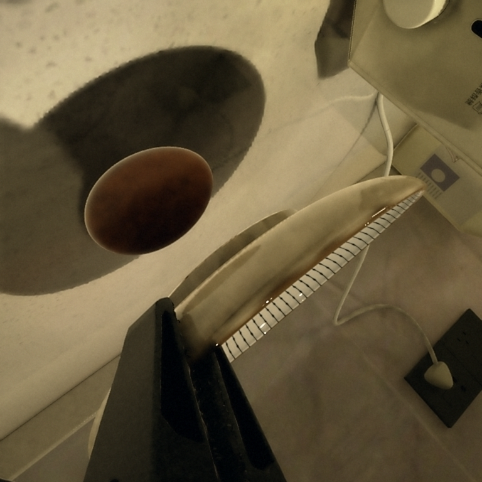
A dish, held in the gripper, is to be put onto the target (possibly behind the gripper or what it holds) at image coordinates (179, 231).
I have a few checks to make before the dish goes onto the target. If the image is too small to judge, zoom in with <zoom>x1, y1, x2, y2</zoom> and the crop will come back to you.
<zoom>120, 150, 340, 370</zoom>
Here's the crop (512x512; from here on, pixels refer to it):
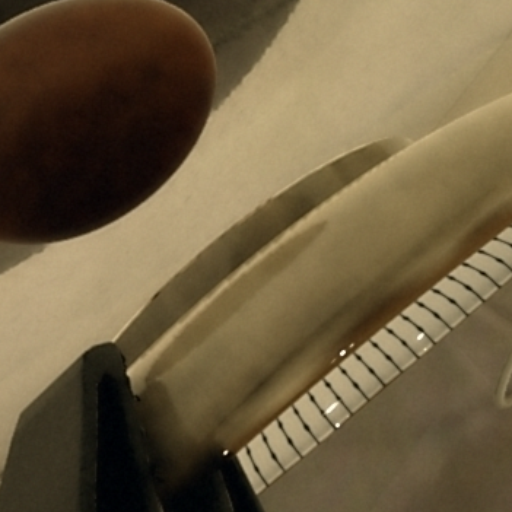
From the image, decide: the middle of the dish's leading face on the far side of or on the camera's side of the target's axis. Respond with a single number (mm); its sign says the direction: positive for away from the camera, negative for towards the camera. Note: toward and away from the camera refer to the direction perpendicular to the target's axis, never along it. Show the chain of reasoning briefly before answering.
Leading end at (249,277), target at (139,188)
Gap along the axis ≈ 21.8 mm
Pushed straight on, it lands at (183,198)
Its miss has a component of 35.7 px away from the camera
Scale that way ≈ 1.57 px/mm
Offset = 35.7 / 1.57 = 22.7 mm
Answer: 22.7
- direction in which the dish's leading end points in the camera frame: [-0.63, -0.74, 0.22]
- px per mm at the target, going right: 5.4
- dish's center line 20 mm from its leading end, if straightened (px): (312,353)
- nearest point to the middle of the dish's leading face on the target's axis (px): (211,276)
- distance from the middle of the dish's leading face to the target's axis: 23.3 mm
